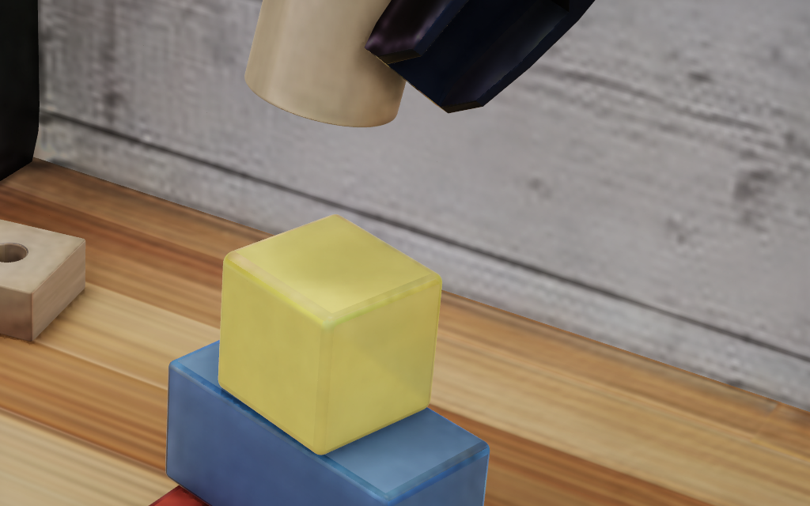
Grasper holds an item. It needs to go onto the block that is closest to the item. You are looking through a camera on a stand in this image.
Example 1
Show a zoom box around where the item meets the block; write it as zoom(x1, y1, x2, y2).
zoom(100, 0, 580, 480)
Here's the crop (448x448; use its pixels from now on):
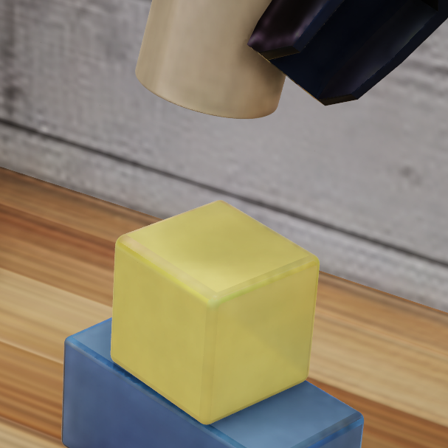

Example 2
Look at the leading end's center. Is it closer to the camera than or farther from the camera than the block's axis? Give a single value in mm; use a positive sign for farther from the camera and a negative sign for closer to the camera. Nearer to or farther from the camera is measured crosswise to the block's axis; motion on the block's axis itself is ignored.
6.5

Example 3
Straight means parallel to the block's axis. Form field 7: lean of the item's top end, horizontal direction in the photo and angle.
Right, 10°

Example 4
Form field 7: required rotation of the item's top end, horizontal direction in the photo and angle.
Left, 10°

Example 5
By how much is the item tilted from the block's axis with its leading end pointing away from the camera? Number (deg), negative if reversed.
-6

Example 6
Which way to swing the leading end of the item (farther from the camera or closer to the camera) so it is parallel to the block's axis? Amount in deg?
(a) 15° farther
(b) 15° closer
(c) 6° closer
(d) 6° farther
d
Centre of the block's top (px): (218, 245)
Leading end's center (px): (206, 89)
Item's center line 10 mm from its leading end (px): (218, 41)
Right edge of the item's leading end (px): (277, 106)
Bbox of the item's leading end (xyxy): [135, 60, 277, 119]
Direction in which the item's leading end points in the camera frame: [-0.25, 0.89, 0.38]
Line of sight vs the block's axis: 60°
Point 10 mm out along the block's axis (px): (221, 200)
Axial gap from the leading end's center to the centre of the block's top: 30.3 mm
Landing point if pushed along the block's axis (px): (197, 227)
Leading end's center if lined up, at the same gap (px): (228, 106)
